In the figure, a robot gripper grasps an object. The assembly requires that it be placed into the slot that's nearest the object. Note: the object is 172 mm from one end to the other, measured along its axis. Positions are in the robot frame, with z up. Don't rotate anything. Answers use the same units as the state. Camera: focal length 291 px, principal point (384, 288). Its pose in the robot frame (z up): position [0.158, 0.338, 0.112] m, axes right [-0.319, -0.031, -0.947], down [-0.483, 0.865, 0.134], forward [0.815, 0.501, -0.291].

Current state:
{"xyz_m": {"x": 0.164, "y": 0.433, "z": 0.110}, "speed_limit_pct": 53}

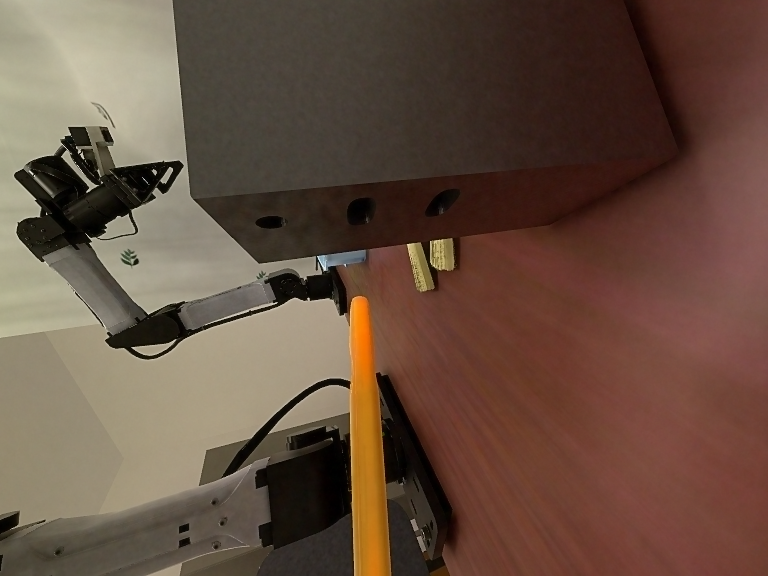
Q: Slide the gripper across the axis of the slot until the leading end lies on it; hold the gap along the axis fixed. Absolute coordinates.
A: {"x": 0.167, "y": 0.435, "z": 0.105}
